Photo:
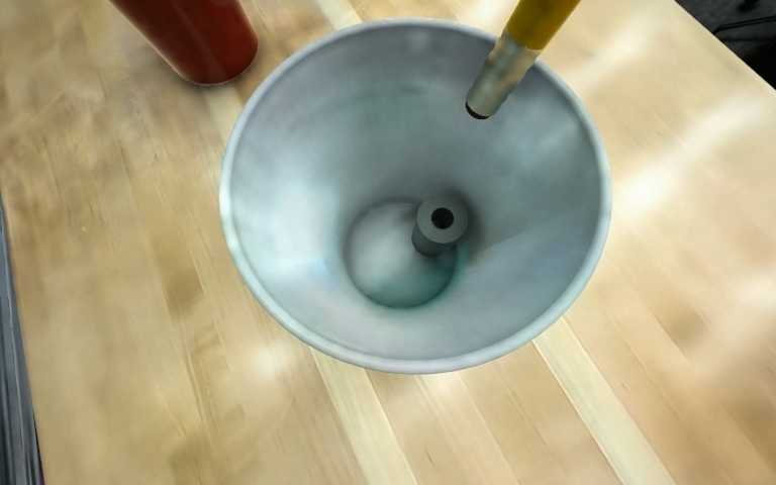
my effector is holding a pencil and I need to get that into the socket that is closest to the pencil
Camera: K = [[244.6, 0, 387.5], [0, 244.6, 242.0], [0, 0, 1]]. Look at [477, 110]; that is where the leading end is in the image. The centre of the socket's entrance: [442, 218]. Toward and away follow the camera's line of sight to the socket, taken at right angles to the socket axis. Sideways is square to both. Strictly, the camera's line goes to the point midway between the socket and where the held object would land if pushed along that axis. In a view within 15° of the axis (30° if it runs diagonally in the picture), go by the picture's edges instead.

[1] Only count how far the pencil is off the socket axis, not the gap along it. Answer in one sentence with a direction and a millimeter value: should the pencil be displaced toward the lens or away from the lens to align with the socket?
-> It should be displaced 7.0 mm away from the lens.
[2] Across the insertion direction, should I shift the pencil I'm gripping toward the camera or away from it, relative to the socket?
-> I should shift it away from the camera.
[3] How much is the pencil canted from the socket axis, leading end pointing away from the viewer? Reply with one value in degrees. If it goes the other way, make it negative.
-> -9
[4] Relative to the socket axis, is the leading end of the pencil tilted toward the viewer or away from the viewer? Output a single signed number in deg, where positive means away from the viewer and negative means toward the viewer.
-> -9
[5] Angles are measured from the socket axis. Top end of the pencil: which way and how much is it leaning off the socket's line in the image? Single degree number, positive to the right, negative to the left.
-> 9°
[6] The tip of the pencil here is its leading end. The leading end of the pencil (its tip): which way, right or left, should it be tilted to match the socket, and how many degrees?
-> Right, 9°
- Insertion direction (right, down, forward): [0.03, 0.23, 0.97]
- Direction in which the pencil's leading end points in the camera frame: [-0.18, 0.29, 0.94]
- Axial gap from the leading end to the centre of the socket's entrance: 81.8 mm
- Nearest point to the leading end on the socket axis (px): [513, 94]
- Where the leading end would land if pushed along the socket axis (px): [427, 225]
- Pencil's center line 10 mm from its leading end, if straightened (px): [495, 66]
